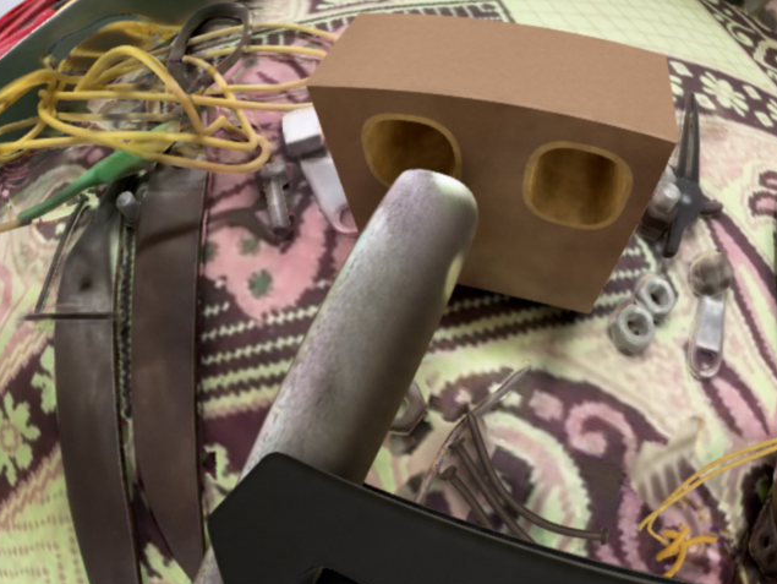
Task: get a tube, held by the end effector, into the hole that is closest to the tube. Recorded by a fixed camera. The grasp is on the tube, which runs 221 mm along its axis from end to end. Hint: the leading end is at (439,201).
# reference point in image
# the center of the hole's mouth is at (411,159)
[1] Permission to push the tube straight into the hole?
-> Not yet. Swing the tube's tail end 6 deg to the right and 3 deg toward the viewer, pivoting on its leading end. Move the tube 0.77 cm to the left and 0.24 cm away from the viewer. Then slide it straight in.
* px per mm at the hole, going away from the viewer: 3.3
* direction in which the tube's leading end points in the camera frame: [0.40, -0.87, 0.31]
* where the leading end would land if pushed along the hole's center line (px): (452,165)
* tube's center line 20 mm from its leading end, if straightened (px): (406,298)
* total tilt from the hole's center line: 7 deg
